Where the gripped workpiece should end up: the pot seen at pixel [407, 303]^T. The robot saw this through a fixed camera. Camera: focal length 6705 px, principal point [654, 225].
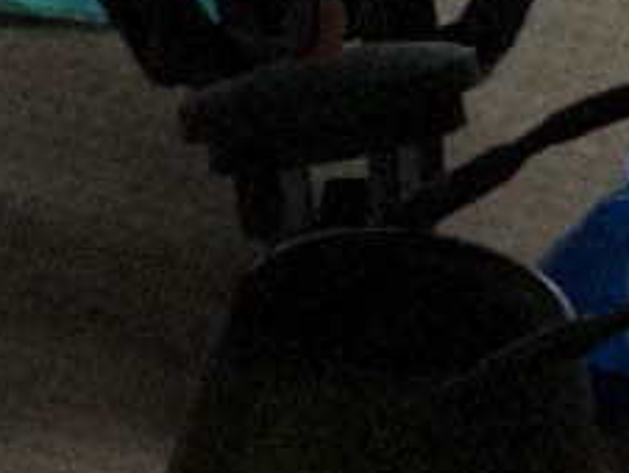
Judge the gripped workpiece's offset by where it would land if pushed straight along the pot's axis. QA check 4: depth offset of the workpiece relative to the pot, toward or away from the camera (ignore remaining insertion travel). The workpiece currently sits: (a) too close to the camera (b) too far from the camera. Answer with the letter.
a
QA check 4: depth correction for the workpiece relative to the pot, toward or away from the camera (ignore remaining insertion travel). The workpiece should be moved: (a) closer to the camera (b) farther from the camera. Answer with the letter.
b
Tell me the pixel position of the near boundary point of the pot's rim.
[399, 377]
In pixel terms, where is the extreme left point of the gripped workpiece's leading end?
[210, 172]
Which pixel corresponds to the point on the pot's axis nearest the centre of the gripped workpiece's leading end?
[428, 127]
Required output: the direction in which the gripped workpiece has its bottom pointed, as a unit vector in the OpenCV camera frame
[0.19, 0.97, 0.12]
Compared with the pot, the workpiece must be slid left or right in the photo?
Right
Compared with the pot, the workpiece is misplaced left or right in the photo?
Left
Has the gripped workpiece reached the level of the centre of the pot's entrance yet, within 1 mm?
No
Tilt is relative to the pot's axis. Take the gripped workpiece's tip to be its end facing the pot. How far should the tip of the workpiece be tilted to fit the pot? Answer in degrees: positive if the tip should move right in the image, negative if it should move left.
-18°
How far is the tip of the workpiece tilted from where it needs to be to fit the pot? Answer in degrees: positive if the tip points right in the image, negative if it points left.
+18°
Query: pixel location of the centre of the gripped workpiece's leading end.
[339, 147]
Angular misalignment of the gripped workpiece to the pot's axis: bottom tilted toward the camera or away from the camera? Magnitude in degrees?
Toward, 20 deg
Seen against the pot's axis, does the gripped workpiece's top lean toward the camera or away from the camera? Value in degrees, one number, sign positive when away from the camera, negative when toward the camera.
20
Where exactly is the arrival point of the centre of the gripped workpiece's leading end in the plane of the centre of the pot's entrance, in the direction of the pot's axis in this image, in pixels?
[319, 324]
